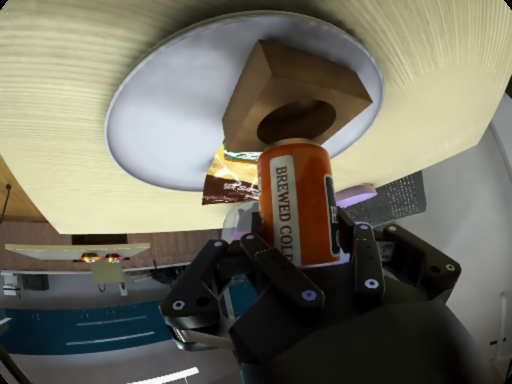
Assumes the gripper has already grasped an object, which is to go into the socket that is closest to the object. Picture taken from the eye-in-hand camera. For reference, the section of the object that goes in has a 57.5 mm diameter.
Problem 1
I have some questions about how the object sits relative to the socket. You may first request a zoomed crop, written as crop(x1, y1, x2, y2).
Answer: crop(110, 50, 410, 350)
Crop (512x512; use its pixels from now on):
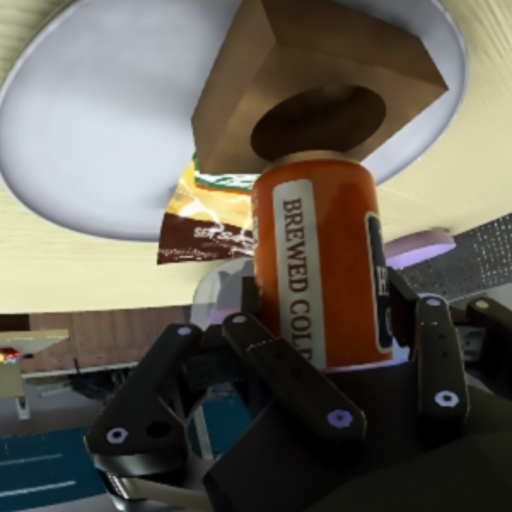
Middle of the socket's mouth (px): (319, 129)
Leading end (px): (310, 171)
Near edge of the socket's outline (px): (308, 89)
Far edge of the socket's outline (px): (327, 158)
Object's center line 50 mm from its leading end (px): (321, 278)
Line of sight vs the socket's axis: 60 degrees
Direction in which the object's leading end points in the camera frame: [-0.05, -0.97, 0.23]
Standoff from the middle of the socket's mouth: 5.8 mm
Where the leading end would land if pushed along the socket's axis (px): (307, 161)
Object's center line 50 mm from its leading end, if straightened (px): (339, 275)

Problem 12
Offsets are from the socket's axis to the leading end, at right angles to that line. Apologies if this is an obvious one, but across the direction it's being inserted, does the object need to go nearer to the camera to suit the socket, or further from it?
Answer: nearer

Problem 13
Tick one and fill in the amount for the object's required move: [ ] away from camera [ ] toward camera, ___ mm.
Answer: Toward camera, 25.5 mm

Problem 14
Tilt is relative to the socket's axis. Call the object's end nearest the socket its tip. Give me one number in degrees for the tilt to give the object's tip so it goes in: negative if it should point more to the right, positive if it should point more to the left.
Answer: +9°

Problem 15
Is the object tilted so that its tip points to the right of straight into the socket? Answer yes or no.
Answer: yes
